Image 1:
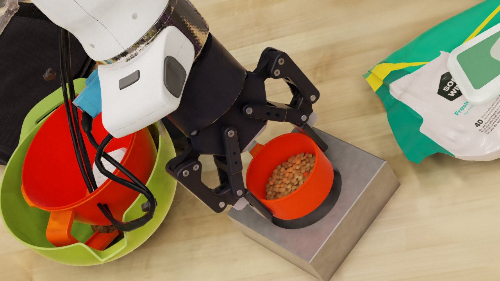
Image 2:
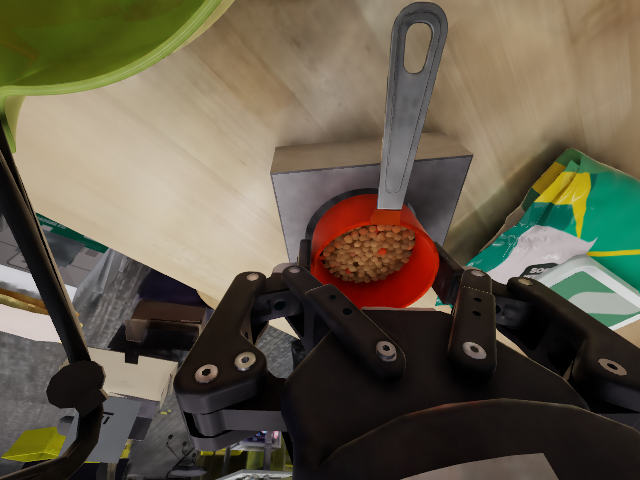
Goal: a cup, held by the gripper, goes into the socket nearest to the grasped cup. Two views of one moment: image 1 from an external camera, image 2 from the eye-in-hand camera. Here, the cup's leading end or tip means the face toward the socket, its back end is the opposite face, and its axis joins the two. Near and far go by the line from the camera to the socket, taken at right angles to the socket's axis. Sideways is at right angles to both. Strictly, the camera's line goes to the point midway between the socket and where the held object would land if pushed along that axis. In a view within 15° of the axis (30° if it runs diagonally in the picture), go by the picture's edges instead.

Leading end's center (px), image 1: (298, 186)
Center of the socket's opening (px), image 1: (301, 191)
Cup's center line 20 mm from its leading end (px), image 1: (288, 174)
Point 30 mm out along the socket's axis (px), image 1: (288, 174)
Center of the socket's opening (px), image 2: (360, 237)
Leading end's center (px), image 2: (364, 242)
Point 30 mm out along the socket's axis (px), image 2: (369, 268)
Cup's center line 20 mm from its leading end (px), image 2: (369, 260)
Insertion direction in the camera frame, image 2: [-0.05, -0.65, 0.76]
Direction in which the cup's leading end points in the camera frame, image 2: [-0.01, -0.57, 0.82]
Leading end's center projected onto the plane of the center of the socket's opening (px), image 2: (363, 236)
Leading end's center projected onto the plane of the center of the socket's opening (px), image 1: (301, 189)
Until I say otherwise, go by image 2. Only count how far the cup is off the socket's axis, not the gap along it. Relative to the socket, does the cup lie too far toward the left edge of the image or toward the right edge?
It lies too far toward the right edge.
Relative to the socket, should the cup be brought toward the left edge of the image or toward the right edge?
It should be brought toward the left edge.
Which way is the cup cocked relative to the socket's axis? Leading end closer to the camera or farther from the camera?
Farther
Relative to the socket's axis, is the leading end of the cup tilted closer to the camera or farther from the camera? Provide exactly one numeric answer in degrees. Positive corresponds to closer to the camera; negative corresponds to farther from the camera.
-6.5
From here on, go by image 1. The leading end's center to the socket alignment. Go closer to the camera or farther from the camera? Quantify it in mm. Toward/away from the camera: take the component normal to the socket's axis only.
1.6 mm closer
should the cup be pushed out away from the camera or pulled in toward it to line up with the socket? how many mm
pulled in toward the camera, 1.6 mm
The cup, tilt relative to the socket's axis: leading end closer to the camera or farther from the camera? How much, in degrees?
5.3 degrees closer
